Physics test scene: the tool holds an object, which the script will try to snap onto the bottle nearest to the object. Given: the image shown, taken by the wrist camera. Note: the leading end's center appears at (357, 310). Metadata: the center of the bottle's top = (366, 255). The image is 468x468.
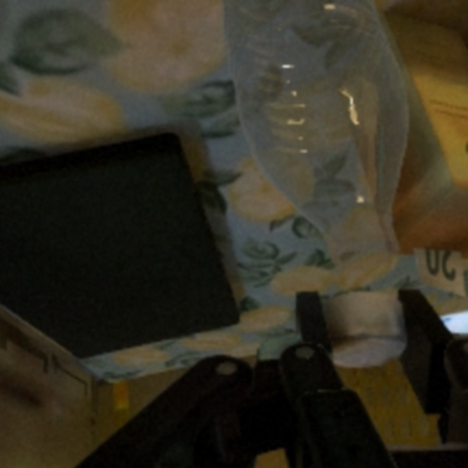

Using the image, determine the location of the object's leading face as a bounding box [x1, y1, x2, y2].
[312, 289, 402, 329]
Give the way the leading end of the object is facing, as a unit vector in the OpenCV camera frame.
[-0.03, -0.87, 0.50]
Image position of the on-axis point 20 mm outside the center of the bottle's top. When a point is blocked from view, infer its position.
(382, 310)
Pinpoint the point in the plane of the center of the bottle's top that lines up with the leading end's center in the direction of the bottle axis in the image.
(344, 260)
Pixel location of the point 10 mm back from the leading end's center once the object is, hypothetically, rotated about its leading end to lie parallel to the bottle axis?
(365, 340)
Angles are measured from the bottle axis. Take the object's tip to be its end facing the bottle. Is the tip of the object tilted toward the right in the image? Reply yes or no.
yes
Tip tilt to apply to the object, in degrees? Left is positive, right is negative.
+8°
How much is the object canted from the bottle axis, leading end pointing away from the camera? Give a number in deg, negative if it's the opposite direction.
5
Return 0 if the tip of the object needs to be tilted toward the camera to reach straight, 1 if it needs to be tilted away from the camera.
0
